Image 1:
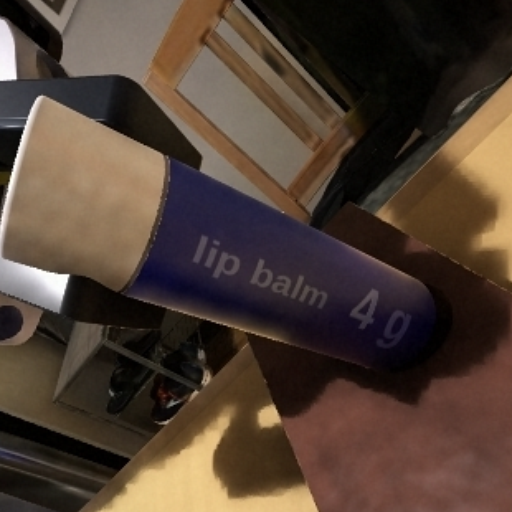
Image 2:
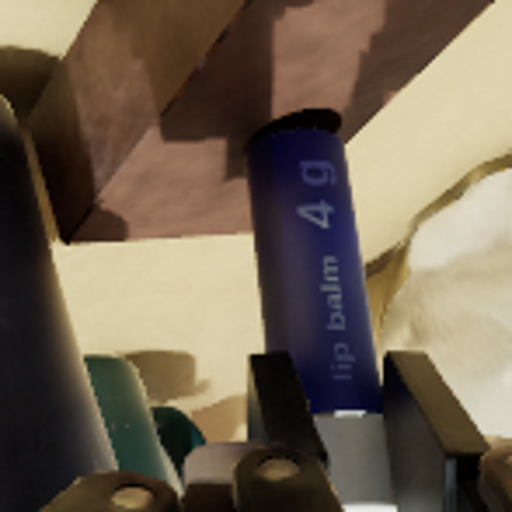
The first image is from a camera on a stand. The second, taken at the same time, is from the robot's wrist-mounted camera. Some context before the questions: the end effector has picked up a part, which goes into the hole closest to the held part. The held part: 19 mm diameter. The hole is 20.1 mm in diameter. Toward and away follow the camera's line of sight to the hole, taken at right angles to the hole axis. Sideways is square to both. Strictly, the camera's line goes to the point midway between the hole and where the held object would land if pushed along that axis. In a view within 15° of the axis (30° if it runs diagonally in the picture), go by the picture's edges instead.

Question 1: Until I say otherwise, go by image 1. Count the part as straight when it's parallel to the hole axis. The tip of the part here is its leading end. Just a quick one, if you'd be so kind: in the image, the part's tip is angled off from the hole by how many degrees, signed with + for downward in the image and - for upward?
-11.8°
